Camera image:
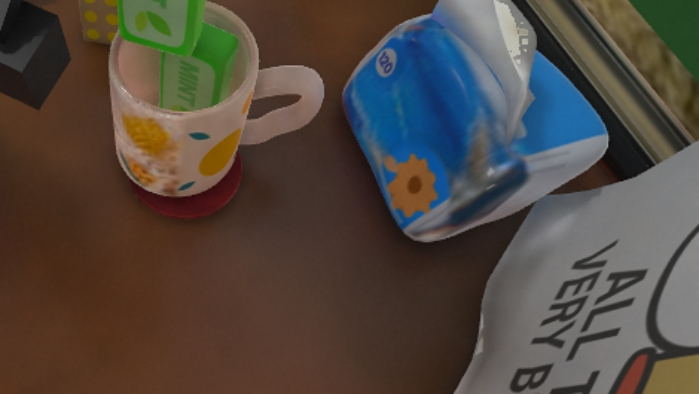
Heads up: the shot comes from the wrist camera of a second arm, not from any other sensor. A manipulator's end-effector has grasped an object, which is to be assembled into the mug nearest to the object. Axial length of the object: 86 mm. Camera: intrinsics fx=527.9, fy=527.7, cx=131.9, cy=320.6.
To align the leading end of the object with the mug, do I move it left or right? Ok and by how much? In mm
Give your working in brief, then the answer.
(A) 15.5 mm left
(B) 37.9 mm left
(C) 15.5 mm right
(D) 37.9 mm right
Bottom at [160, 37], mug at [184, 54]
Gap along the axis ≈ 5.4 mm
Pushed straight in, it lands at [160, 44]
Its miss has a component of 24.8 px left
Scale that way ≈ 1.6 px/mm
Offset = 24.8 / 1.6 = 15.5 mm
Answer: C
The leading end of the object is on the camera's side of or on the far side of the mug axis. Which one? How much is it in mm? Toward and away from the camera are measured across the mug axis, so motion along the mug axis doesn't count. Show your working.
Bottom at [160, 37], mug at [184, 54]
Gap along the axis ≈ 5.4 mm
Pushed straight in, it lands at [160, 44]
Its miss has a component of 9.3 px away from the camera
Scale that way ≈ 1.29 px/mm
Offset = 9.3 / 1.29 = 7.2 mm
Answer: 7.2 mm to the far side
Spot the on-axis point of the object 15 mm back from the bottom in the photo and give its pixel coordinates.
[160, 17]
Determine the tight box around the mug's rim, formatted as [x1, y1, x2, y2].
[116, 1, 251, 110]
